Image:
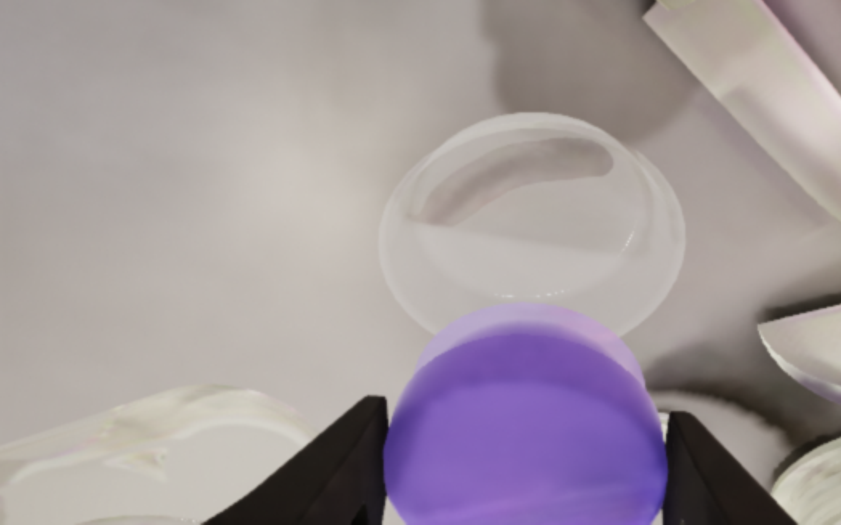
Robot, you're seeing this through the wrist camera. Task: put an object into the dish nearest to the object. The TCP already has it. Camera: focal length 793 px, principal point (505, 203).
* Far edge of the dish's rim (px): (535, 354)
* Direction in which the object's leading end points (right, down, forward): [0.06, -0.47, 0.88]
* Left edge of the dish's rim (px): (387, 259)

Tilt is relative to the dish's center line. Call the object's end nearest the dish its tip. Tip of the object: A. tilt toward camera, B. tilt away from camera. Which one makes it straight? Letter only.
A

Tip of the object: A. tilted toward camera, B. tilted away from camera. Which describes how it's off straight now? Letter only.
B

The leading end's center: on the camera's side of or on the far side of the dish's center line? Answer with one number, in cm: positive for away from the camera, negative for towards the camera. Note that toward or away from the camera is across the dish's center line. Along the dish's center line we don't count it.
0.07

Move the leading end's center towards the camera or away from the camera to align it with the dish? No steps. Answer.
Towards
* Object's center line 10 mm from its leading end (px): (525, 442)
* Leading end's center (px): (527, 397)
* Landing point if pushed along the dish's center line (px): (522, 256)
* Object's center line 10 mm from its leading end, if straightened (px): (529, 449)
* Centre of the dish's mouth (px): (531, 252)
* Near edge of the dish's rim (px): (526, 127)
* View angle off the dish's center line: 40°
